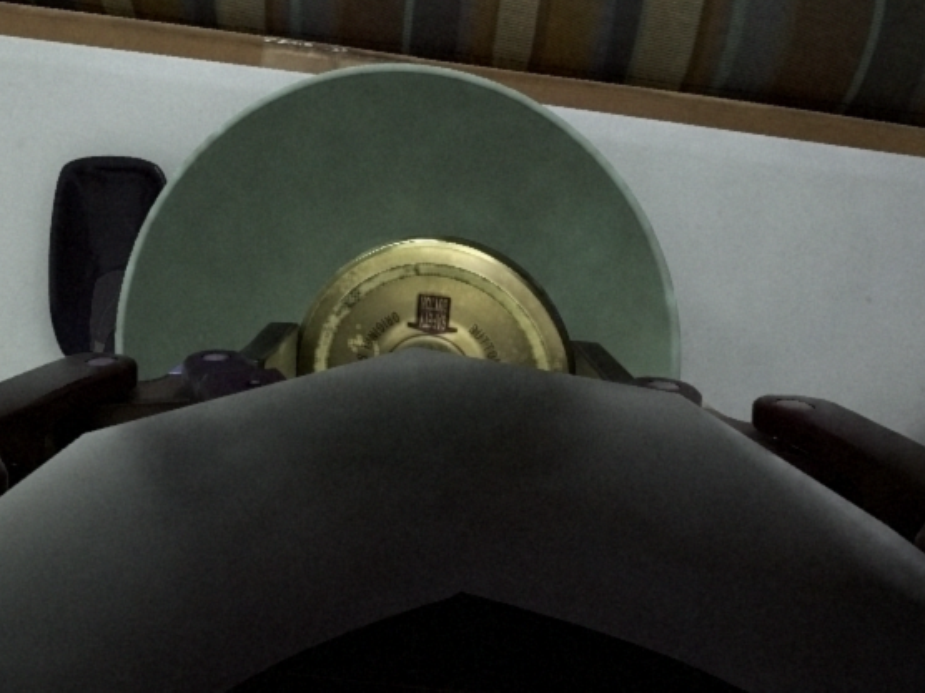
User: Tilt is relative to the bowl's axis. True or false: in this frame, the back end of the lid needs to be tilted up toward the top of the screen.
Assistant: True
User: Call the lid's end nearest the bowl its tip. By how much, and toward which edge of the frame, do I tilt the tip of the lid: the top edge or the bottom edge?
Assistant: 11° toward the bottom edge
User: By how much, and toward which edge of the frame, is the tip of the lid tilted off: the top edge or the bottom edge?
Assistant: 11° toward the top edge
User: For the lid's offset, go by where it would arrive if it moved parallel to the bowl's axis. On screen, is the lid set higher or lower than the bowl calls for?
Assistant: lower
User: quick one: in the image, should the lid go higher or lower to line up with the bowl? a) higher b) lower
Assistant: a
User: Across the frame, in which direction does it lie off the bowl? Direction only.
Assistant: right
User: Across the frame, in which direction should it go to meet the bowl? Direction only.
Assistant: left
